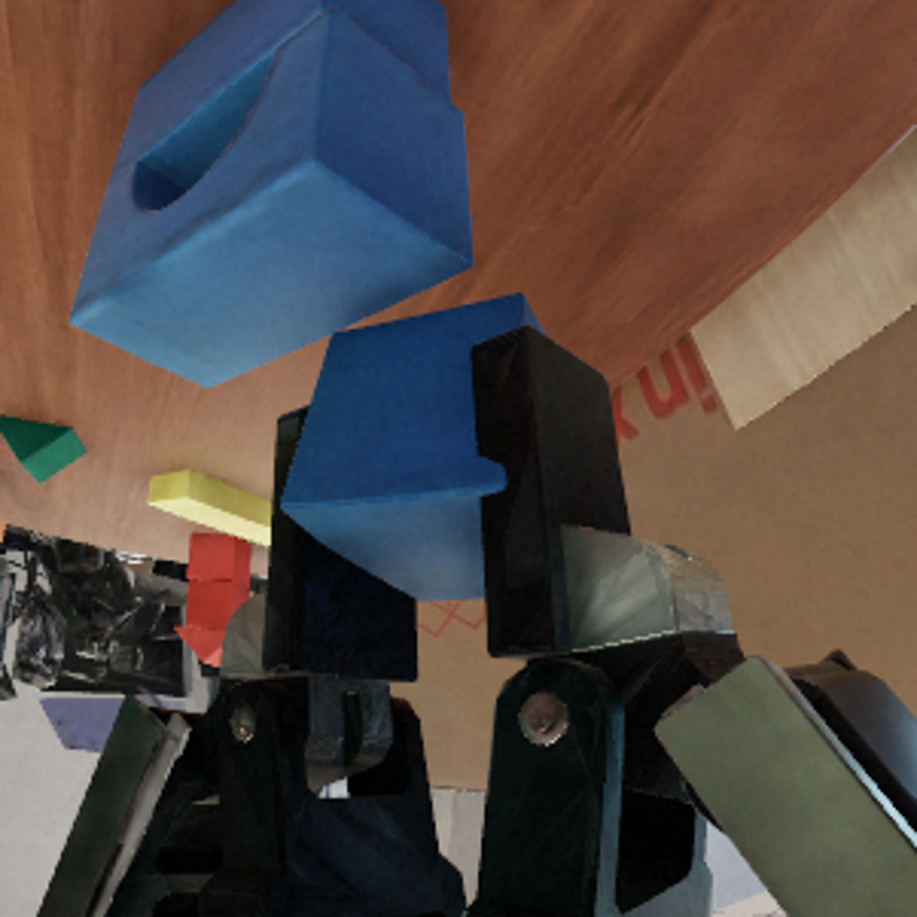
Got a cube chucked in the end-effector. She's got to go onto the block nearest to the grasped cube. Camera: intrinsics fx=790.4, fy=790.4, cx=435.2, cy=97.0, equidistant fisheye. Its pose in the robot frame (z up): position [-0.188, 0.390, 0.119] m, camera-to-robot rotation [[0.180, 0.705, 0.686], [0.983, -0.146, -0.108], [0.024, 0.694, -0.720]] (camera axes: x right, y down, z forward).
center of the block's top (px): [247, 303]
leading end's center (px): [466, 377]
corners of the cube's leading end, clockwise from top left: [330, 331], [522, 288], [593, 415], [422, 444]
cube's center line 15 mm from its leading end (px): [454, 464]
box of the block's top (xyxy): [64, 159, 478, 391]
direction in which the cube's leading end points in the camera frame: [0.13, -0.53, 0.84]
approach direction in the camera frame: [-0.02, -0.69, 0.72]
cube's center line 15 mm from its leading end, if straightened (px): [471, 474]
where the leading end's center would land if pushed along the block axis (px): [464, 332]
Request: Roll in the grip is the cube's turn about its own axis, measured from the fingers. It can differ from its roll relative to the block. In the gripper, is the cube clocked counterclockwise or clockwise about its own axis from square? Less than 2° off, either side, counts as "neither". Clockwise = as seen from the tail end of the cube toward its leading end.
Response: clockwise
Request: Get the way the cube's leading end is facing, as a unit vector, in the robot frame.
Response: [0.22, 0.12, -0.97]
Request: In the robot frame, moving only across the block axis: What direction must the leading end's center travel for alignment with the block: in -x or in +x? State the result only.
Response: -x
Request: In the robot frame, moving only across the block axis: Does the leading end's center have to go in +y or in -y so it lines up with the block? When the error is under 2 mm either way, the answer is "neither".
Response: -y
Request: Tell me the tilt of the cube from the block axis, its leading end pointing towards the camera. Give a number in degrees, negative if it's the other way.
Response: -11
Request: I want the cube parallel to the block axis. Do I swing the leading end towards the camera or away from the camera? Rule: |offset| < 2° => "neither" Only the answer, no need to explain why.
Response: towards
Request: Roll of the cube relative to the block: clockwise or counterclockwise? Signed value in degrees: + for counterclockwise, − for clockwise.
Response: -15
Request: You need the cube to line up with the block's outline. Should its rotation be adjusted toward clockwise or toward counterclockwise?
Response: It should be adjusted toward counterclockwise.
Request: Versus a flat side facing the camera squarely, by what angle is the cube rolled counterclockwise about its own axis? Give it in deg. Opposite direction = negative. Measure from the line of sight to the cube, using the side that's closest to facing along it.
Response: 28
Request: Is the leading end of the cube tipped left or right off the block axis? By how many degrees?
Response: 10° right
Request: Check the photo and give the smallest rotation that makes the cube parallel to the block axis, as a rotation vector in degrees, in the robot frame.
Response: [-7, 13, 0]
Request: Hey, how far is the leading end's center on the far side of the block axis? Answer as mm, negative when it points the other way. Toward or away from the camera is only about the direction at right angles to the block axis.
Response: 5.6
